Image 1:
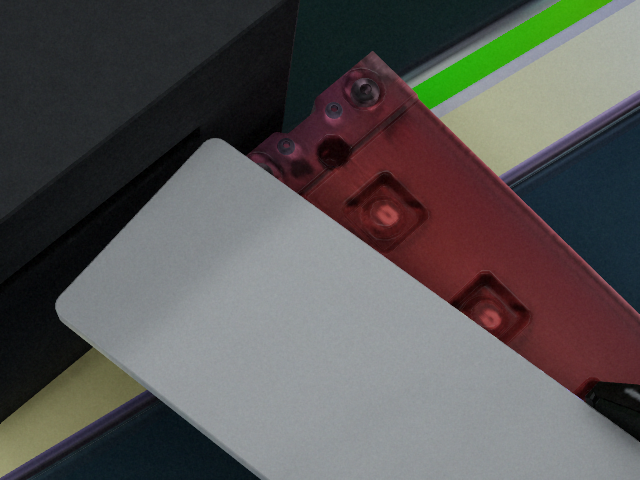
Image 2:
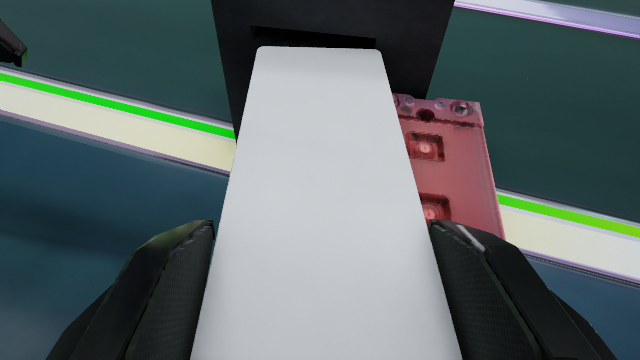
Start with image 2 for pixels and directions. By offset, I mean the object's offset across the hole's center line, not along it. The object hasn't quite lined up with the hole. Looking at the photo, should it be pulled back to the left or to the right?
It should be pulled back to the left.
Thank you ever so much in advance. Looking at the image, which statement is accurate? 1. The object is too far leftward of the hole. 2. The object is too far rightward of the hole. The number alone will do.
2
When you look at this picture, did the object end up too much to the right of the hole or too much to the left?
right
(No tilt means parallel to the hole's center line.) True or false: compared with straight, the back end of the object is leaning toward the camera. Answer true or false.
true
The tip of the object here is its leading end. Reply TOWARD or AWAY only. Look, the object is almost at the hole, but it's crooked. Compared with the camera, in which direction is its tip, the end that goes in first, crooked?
AWAY
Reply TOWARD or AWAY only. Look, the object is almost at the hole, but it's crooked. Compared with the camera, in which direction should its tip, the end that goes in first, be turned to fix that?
TOWARD
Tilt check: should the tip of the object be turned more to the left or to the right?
right
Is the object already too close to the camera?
No
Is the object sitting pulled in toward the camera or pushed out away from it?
Pushed out away from the camera, 1.5 mm.
